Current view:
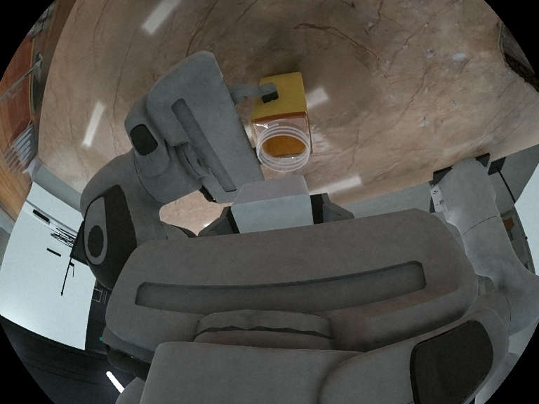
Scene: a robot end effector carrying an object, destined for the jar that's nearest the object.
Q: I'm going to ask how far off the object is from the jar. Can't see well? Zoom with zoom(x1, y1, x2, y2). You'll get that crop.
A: zoom(220, 60, 420, 260)
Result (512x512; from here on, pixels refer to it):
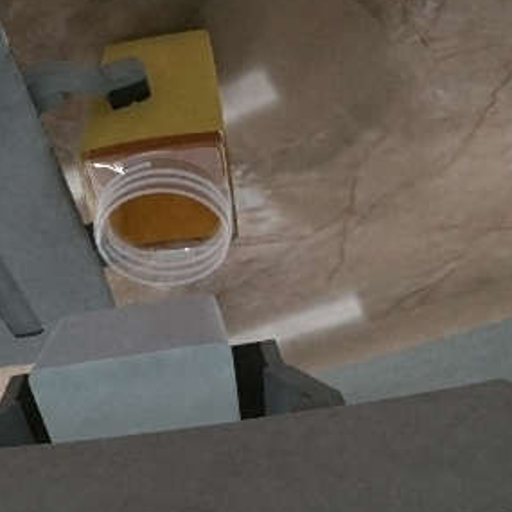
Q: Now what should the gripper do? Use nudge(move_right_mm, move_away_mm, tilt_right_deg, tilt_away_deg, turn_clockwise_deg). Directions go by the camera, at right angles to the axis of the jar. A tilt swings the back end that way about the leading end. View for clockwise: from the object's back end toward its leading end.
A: nudge(3.1, -19.1, 1, 25, 0)
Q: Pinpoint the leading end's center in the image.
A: [149, 371]
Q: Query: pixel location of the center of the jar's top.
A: [163, 242]
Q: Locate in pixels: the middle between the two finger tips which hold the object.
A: [144, 373]
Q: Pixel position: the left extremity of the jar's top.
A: [95, 240]
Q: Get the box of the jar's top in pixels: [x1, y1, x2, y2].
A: [96, 189, 230, 286]
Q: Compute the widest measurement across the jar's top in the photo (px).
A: 134 px
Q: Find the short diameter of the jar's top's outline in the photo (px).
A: 96 px
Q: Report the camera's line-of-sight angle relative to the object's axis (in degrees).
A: 33°
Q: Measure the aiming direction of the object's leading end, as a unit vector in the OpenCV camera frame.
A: [0.08, -0.53, 0.84]
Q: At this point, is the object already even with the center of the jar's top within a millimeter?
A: no
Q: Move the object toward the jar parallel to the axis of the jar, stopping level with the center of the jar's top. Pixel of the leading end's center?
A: [153, 277]
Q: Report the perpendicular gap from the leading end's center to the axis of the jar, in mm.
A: 19.3 mm
